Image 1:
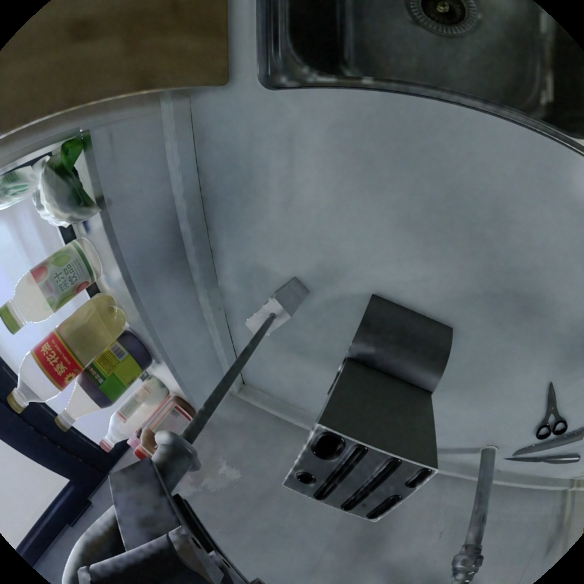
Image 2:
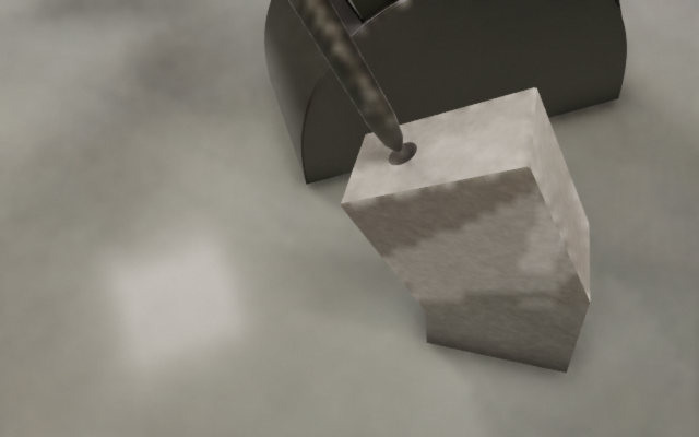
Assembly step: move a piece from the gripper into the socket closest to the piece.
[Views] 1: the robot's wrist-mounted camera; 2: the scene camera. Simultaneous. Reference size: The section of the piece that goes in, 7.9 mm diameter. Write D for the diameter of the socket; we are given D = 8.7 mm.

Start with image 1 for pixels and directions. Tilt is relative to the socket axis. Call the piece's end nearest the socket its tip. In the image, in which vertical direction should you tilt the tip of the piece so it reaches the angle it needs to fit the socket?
Down

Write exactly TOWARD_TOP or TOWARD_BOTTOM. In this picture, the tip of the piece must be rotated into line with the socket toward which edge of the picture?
TOWARD_BOTTOM

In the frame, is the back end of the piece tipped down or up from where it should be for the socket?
down

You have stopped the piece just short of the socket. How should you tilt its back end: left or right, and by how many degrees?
Left, 3°

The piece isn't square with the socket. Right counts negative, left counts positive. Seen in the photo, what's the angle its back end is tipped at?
-3°
